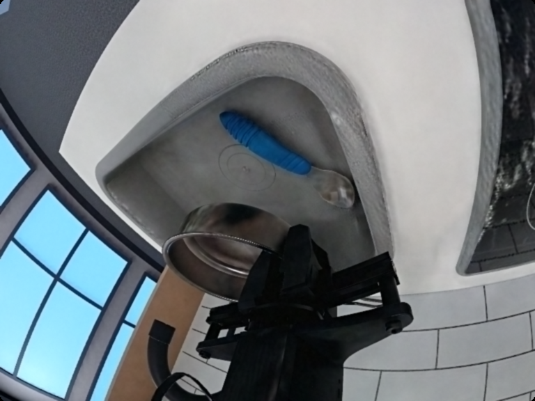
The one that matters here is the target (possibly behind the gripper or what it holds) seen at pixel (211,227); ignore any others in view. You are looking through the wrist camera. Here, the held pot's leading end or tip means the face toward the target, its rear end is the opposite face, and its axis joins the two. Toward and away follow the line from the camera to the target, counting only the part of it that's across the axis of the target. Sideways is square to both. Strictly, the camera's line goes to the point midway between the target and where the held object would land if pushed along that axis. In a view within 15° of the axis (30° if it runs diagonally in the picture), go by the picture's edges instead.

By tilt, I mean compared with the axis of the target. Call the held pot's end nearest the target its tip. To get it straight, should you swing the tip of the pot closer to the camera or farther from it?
closer
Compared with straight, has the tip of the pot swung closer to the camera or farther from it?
farther
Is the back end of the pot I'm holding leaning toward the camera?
Yes.
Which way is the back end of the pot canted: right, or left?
It's canted right.
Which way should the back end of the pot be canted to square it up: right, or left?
It should be canted left.
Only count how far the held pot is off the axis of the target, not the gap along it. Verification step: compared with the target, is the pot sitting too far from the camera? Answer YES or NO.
NO
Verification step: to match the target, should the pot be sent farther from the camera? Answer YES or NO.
YES
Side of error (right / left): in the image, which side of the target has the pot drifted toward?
Right
